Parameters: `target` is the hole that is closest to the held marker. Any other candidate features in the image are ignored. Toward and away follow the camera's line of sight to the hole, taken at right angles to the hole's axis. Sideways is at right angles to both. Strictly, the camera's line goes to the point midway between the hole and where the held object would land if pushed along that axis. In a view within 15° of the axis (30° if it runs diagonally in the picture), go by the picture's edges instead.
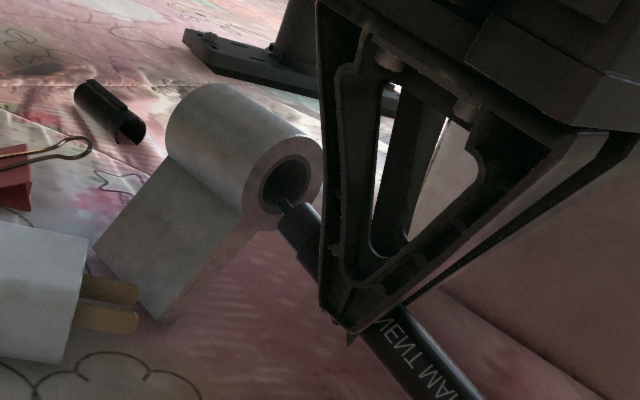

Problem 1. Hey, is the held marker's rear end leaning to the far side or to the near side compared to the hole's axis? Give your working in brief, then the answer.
If it were straight, the held marker would be seen about 50° from end-on
It's seen about 62° from end-on
Its rear end leans 62 - 50 = 12° to the far side, so its leading end points to the near side
Answer: far side
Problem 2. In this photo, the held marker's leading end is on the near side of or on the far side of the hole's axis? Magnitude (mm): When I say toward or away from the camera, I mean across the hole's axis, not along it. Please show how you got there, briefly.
Leading end at (278, 199), hole at (285, 185)
Gap along the axis ≈ 2.2 mm
Pushed straight in, it lands at (274, 195)
Its miss has a component of 2.7 px to the near side
Scale that way ≈ 2.28 px/mm
Offset = 2.7 / 2.28 = 1.2 mm
Answer: near side, 1.2 mm
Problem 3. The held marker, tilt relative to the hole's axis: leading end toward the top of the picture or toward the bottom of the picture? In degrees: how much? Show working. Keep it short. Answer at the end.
Leading end at (278, 199)
50 mm back along its center line: (392, 334)
If it were straight, that would be at (407, 295)
The difference has a component of 41.1 px toward the bottom of the picture
At about 4.09 px/mm, that's 41.1 / 4.09 = 10.0 mm
Its rear end leans asin(10.0 / 50) = 12° that way, so its leading end points toward the top of the picture
Answer: up, 12°
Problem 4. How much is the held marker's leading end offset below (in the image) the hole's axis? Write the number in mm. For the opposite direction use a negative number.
4.4
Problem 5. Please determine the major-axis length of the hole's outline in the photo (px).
56 px
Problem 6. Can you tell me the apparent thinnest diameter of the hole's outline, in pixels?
36 px
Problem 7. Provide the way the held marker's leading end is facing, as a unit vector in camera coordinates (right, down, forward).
[-0.60, -0.68, 0.43]
